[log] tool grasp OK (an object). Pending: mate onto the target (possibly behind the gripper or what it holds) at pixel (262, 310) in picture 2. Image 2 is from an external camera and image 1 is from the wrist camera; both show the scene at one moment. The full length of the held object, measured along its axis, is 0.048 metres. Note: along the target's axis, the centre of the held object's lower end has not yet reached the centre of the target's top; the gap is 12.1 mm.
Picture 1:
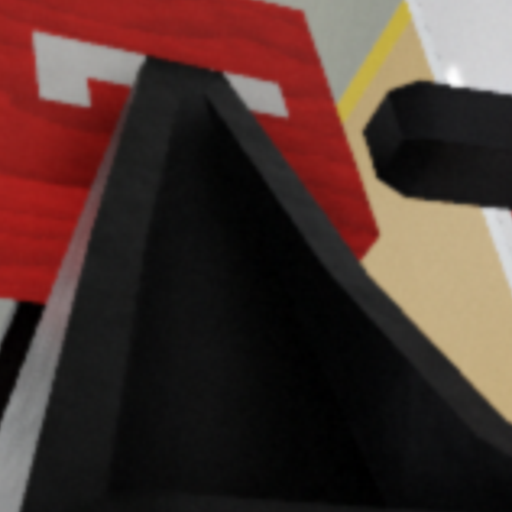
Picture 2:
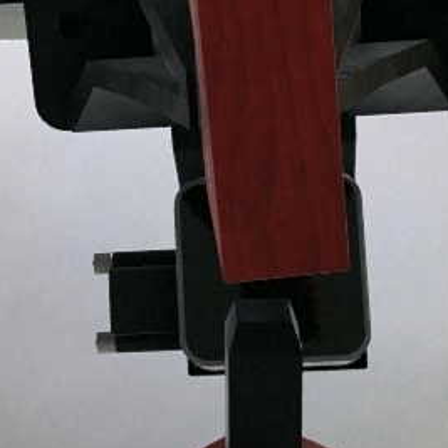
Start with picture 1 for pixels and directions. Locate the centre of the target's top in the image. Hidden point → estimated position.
(381, 132)
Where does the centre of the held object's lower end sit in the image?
(305, 161)
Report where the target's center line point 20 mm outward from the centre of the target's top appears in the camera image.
(250, 114)
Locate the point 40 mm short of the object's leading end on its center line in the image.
(16, 108)
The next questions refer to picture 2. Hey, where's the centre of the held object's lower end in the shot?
(273, 228)
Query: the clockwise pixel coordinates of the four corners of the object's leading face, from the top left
(207, 192), (315, 180), (350, 271), (224, 284)
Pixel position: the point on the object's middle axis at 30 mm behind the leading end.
(257, 51)
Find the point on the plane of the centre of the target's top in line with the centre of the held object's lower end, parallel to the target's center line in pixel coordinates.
(272, 296)
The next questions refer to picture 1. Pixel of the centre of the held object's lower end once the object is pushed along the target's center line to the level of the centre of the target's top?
(384, 171)
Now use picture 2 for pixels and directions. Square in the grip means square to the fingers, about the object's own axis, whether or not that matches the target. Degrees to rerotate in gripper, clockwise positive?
+5°
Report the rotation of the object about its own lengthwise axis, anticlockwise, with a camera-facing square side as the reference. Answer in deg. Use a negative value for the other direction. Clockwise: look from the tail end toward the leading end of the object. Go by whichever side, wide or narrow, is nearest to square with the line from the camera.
4
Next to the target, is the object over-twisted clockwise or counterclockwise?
counterclockwise
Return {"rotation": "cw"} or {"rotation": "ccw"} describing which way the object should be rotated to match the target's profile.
{"rotation": "cw"}
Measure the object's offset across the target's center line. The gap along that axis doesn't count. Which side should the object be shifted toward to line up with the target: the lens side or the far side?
the lens side
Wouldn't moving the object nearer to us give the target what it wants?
Yes
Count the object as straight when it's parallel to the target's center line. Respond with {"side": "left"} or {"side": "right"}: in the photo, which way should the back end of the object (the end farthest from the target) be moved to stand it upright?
{"side": "right"}
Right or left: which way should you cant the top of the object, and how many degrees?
Right, 5 degrees
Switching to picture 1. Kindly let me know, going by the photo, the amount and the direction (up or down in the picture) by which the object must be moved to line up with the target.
Up, 5.2 mm
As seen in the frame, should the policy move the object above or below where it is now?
Above
